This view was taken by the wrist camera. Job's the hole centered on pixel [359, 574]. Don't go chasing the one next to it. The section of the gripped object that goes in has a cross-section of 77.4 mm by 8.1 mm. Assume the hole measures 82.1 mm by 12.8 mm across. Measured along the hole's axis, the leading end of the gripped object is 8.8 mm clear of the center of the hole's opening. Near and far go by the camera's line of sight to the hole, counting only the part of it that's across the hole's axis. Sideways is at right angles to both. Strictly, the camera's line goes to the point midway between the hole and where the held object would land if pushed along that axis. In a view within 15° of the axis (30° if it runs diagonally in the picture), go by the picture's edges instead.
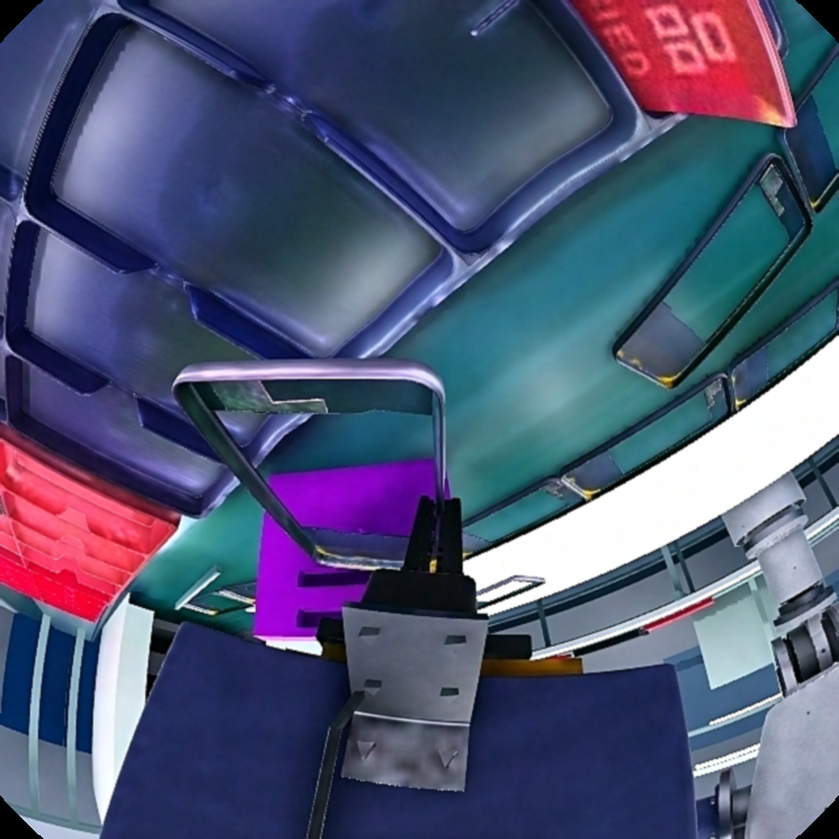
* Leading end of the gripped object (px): (379, 565)
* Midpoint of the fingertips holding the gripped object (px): (440, 511)
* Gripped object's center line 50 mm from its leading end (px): (364, 537)
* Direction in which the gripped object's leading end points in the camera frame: [0.05, 0.60, 0.79]
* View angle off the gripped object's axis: 18°
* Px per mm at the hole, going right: 1.6
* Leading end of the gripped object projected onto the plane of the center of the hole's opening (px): (381, 570)
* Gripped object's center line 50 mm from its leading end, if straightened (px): (364, 532)

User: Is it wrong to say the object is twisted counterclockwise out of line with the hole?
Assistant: Yes

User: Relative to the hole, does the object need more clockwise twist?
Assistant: No.

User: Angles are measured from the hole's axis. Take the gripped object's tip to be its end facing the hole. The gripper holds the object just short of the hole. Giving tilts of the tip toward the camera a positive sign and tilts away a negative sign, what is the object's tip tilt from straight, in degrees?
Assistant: -3°

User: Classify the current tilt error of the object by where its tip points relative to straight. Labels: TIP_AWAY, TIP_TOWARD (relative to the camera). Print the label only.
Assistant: TIP_AWAY
